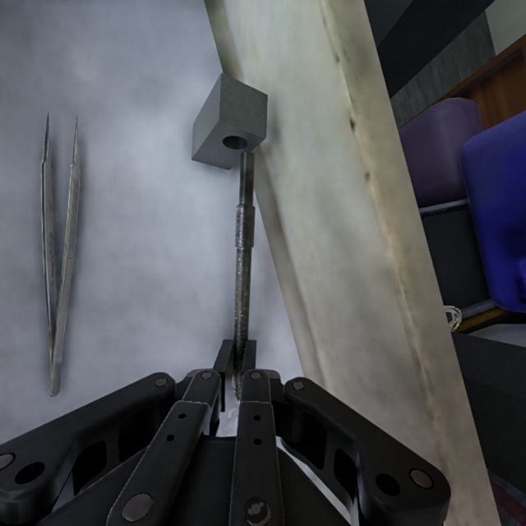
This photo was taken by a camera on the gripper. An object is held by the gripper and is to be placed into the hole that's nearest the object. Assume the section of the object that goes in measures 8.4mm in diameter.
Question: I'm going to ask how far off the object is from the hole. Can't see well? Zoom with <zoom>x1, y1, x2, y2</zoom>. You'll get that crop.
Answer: <zoom>180, 110, 280, 210</zoom>
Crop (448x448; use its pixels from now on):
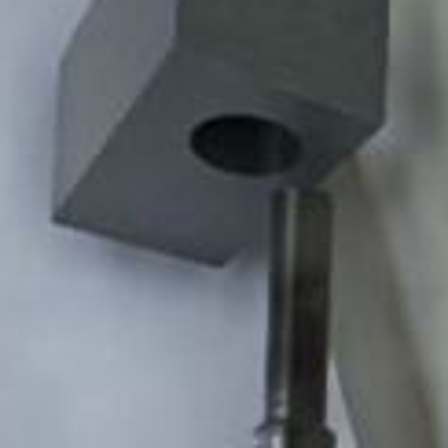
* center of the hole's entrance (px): (246, 146)
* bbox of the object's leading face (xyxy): [271, 186, 335, 208]
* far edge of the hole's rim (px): (246, 175)
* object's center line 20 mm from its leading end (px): (297, 354)
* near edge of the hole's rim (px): (246, 114)
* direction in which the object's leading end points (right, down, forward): [0.05, -1.00, -0.08]
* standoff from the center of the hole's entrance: 2.9 mm
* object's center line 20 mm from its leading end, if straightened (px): (297, 348)
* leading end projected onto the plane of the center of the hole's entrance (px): (304, 176)
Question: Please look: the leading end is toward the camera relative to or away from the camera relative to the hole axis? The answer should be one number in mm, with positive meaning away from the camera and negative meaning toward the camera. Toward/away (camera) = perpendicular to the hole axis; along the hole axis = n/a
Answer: 5.9
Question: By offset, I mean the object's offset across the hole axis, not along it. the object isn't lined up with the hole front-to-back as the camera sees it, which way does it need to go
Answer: forward, toward the camera
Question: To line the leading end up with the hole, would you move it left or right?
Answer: left
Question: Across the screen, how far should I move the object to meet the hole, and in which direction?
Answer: 7.4 mm to the left
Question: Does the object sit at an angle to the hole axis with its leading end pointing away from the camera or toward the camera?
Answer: toward
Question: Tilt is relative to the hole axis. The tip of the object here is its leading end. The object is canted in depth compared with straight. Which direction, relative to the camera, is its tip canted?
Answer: Toward the camera
